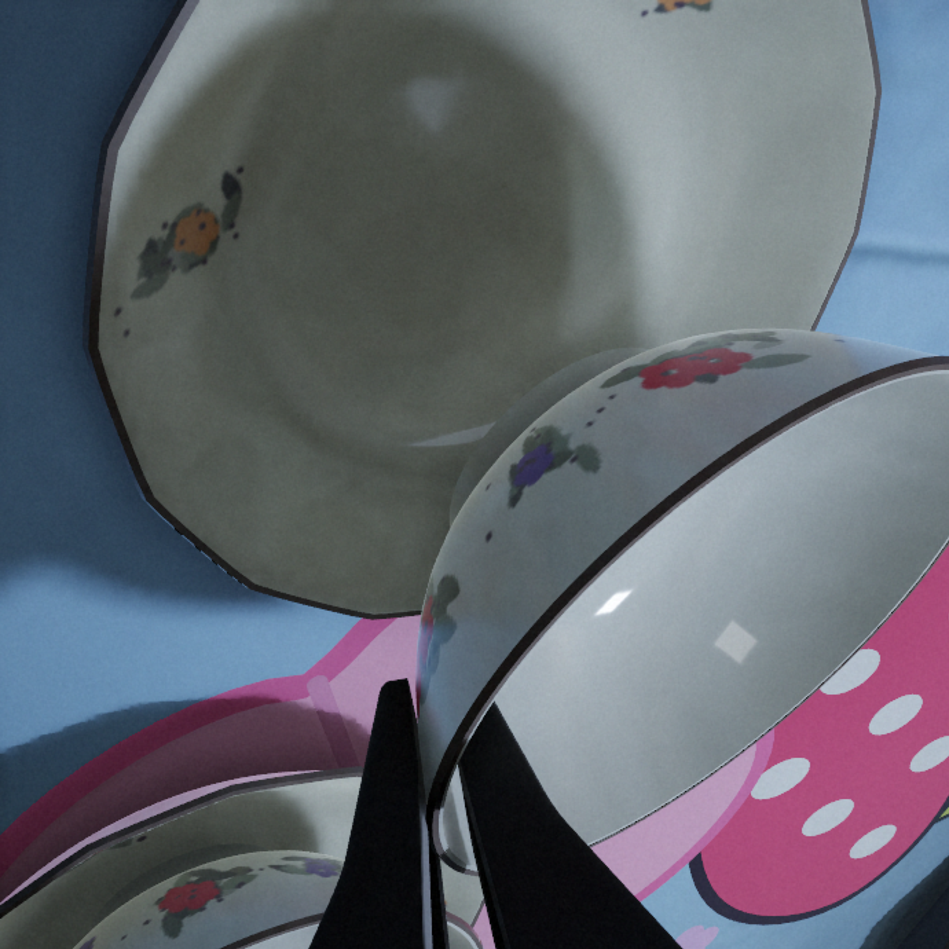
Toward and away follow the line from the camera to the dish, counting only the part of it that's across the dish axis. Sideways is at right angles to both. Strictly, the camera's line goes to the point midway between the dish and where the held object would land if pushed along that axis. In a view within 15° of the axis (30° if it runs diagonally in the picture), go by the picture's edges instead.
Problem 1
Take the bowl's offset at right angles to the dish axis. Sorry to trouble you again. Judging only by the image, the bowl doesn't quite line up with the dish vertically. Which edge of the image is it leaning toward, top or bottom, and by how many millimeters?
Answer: Bottom, 15.0 mm
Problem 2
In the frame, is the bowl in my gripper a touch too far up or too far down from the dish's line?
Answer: down
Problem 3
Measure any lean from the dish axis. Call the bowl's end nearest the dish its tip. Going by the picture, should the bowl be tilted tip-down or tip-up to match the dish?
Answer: tip-down
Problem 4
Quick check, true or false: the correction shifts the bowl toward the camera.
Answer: True
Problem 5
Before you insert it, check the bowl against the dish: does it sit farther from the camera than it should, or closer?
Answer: Farther
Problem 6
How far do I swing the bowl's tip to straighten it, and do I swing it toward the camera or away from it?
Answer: 11°, away from the camera
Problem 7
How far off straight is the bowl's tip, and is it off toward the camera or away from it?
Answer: 11°, toward the camera
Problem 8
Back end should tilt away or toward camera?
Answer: toward
